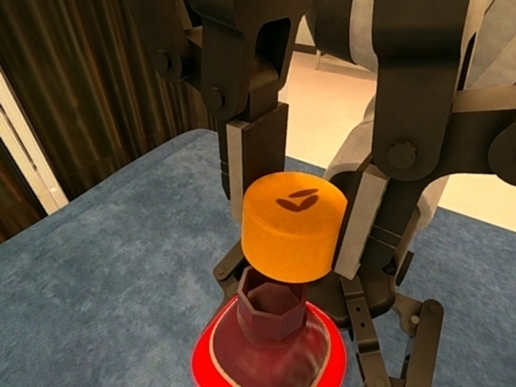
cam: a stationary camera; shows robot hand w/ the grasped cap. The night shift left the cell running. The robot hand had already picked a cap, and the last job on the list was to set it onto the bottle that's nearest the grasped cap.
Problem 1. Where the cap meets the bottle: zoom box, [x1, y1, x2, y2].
[190, 180, 360, 350]
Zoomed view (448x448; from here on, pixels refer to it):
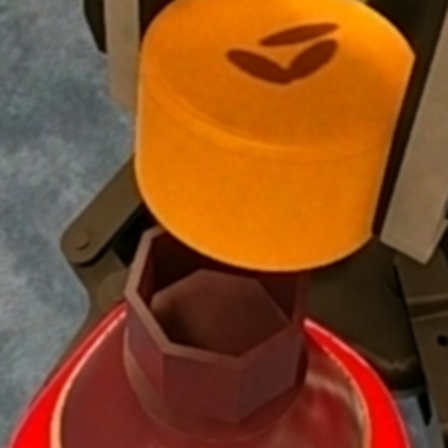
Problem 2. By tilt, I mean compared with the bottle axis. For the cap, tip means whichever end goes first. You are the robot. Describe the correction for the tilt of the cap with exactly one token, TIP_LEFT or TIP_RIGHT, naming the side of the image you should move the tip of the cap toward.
TIP_RIGHT
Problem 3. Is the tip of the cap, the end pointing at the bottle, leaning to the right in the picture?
No
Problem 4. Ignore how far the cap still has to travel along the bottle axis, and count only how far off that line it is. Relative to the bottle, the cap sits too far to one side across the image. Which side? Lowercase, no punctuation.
right
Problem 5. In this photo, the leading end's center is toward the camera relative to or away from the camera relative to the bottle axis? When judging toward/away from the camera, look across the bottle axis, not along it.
away
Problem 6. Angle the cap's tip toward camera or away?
away
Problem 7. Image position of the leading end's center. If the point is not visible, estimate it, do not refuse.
(262, 167)
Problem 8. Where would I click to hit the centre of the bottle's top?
(219, 278)
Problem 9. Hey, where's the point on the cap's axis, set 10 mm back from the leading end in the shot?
(272, 104)
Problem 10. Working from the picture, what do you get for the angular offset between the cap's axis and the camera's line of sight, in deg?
44
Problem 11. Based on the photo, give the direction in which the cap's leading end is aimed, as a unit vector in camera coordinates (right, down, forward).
[-0.05, 0.80, 0.60]
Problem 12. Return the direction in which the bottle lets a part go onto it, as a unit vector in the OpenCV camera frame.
[0.00, 0.77, 0.64]
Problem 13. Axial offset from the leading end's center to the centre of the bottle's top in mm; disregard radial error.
18.7 mm
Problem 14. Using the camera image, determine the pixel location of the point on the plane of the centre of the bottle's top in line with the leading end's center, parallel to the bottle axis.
(253, 259)
